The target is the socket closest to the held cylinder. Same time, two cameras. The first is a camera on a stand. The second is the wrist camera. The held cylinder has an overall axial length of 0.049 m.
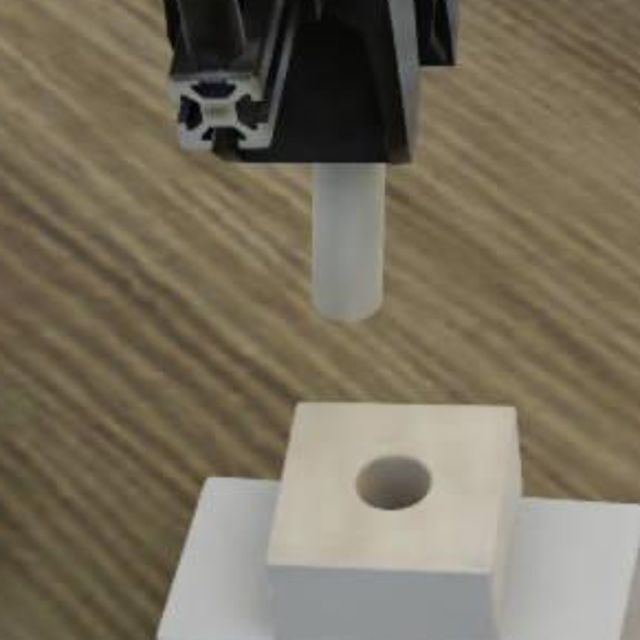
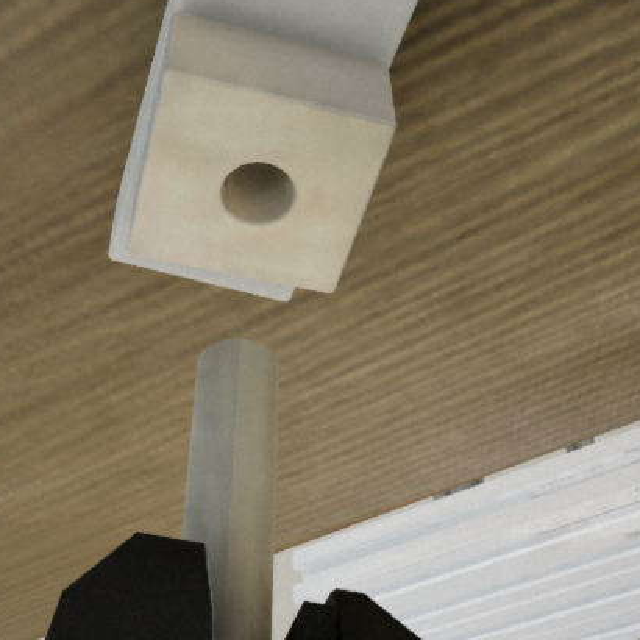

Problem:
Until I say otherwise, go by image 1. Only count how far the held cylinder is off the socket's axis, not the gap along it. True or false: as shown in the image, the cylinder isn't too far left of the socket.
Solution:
False

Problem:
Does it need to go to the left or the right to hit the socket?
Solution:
right

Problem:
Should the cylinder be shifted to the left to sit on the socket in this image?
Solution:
No

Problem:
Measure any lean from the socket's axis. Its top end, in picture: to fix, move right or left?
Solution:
left

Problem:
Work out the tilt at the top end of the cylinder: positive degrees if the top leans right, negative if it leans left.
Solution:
+5°

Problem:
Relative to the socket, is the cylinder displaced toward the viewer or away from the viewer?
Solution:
Toward the viewer

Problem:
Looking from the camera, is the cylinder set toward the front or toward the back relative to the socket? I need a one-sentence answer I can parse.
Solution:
It is set toward the front.

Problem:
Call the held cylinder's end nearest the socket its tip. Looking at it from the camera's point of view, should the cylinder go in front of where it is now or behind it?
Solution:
behind
